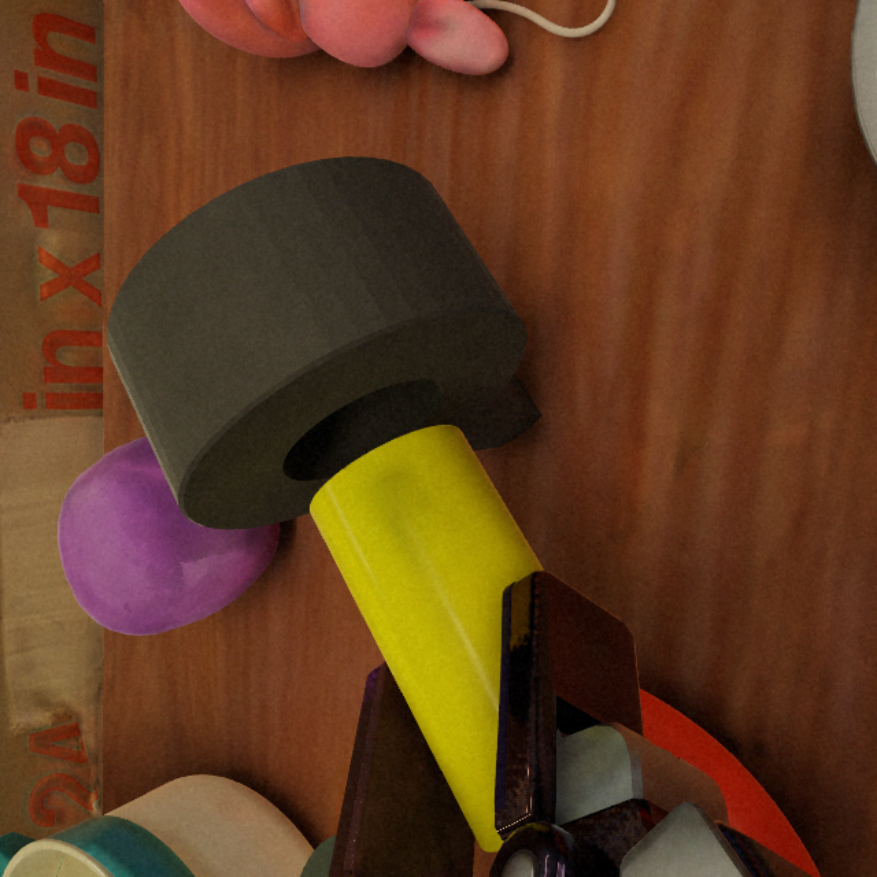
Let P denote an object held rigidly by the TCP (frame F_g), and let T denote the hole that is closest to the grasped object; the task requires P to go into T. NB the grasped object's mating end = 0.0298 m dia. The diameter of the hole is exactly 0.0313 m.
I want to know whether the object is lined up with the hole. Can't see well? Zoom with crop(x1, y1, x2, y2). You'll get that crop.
crop(150, 260, 640, 750)
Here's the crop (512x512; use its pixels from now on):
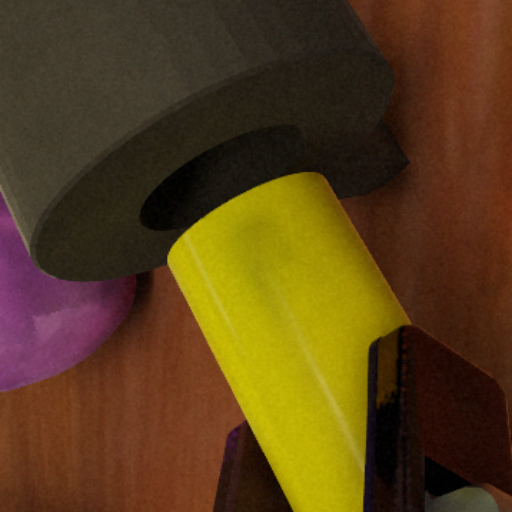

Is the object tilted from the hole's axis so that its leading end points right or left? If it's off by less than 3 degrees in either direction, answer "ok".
ok
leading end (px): [247, 220]
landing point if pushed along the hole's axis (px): [226, 183]

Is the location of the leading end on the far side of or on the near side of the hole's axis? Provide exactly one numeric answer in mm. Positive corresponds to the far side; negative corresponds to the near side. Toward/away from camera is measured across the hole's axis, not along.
1.7

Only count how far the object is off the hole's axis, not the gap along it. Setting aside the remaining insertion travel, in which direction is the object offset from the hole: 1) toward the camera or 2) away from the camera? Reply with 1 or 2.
2
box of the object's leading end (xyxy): [166, 170, 324, 267]
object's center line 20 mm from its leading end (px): [304, 326]
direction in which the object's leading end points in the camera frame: [-0.48, -0.83, 0.28]
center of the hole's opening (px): [225, 180]
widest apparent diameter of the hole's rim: 187 px
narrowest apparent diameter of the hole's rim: 64 px
